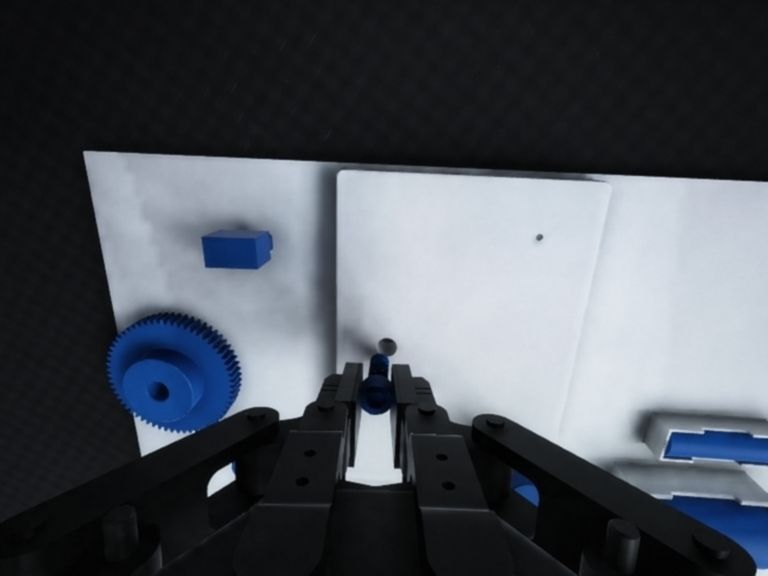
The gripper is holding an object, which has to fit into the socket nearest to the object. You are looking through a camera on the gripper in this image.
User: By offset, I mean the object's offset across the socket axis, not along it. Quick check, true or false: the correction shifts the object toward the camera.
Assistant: True
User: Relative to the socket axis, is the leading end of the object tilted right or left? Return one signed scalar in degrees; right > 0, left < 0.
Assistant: -1
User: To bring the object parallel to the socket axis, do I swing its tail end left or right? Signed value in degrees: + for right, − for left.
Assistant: -1
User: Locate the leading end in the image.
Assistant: (379, 361)
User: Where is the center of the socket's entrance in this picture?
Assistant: (386, 347)
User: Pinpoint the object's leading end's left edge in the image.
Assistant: (370, 360)
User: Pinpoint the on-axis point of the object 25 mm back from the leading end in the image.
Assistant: (376, 395)
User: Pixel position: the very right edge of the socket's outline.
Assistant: (396, 348)
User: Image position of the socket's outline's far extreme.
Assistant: (385, 356)
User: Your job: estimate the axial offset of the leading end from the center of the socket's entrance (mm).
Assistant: 5.3 mm
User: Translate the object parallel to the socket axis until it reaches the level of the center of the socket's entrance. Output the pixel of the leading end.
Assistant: (380, 355)
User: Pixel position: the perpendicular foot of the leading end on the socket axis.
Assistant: (386, 353)
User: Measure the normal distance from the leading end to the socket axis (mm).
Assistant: 5.0 mm
